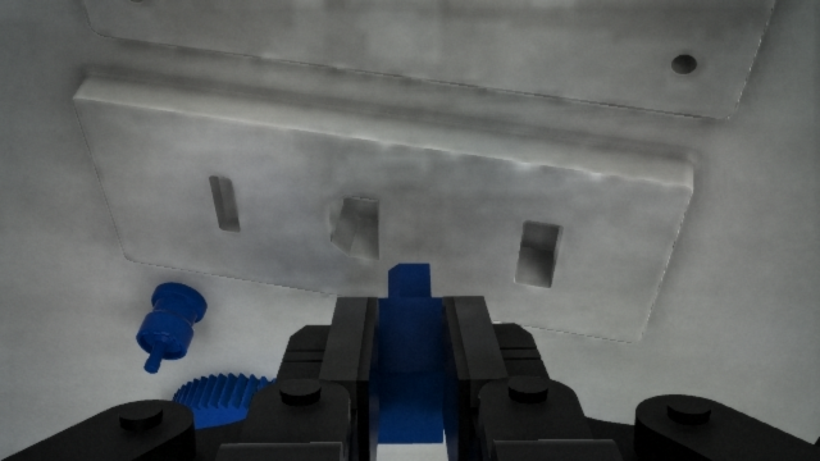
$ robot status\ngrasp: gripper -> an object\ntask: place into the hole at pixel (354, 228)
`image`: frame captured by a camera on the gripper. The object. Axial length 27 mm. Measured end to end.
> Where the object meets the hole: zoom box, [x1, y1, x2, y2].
[280, 160, 580, 460]
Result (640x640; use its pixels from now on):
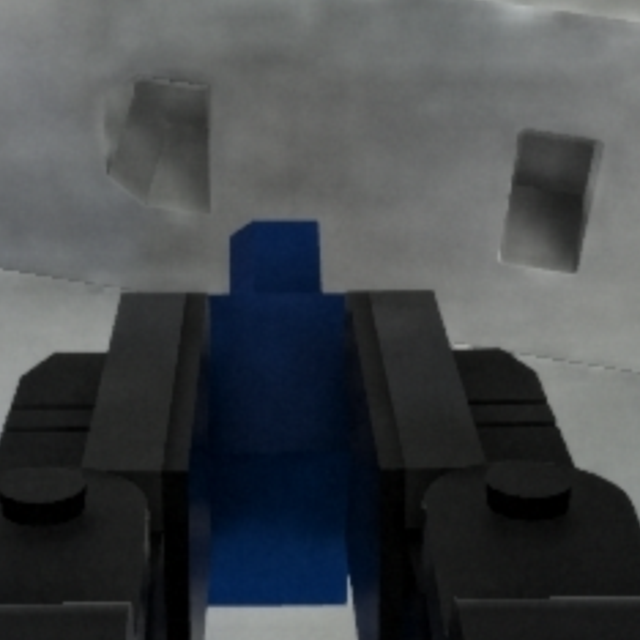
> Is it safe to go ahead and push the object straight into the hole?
No. Tilt the object's rear end 11° left and 7° away from the camera, pivoting on its leading end. Move the object 14 mm left and 3 mm away from the camera. Then slide it straight in.
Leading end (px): (272, 284)
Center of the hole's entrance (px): (157, 145)
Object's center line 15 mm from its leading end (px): (276, 417)
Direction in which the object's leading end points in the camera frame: [-0.02, -0.70, 0.72]
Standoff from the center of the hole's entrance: 14 mm
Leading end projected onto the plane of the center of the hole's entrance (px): (301, 164)
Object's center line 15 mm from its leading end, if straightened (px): (239, 423)
